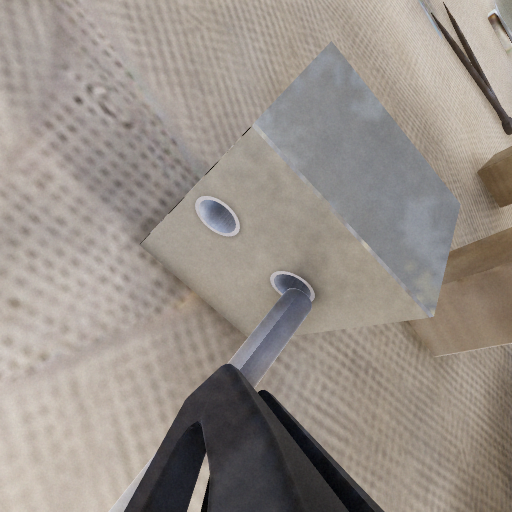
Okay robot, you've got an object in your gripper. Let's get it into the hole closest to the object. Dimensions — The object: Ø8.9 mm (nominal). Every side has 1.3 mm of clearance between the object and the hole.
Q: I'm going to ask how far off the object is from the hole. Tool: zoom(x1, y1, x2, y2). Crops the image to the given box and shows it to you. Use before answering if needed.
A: zoom(180, 240, 320, 380)
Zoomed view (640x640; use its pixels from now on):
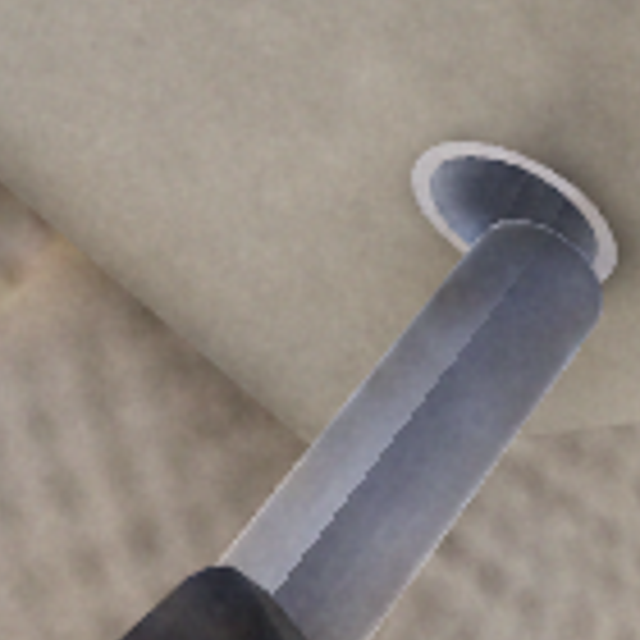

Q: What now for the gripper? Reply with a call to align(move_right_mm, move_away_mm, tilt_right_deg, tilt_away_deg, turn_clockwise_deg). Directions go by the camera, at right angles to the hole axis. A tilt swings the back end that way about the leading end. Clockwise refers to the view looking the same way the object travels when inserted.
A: align(-3.5, -0.4, 9, -1, 0)
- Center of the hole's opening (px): (511, 218)
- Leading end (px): (553, 259)
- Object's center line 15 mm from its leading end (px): (417, 438)
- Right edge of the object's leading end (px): (611, 301)
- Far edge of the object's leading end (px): (537, 288)
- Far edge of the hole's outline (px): (491, 259)
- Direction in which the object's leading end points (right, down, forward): [0.59, -0.64, 0.49]
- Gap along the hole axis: 1 mm
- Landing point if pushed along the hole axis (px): (559, 248)
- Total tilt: 9 deg
